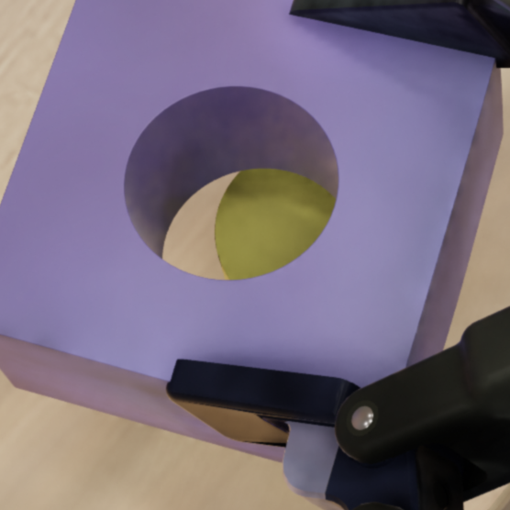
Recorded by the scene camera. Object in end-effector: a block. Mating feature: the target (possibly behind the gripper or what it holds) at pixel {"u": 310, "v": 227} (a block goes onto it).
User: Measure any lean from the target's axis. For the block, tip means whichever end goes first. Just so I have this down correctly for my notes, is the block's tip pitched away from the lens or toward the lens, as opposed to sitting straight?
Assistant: Toward

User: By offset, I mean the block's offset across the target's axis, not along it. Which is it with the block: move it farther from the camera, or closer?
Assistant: Move it farther from the camera, 11.2 mm.

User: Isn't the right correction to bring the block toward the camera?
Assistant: No

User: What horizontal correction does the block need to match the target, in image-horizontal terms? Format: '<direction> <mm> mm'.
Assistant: right 10.3 mm

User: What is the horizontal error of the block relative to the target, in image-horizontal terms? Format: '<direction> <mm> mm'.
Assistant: left 10.3 mm

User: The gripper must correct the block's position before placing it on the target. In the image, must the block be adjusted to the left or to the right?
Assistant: To the right

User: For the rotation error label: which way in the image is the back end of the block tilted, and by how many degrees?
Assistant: Left, 5°

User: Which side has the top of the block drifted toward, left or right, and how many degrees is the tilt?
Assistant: Left, 5°

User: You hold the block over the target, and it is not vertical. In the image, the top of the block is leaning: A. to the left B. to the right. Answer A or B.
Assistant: A
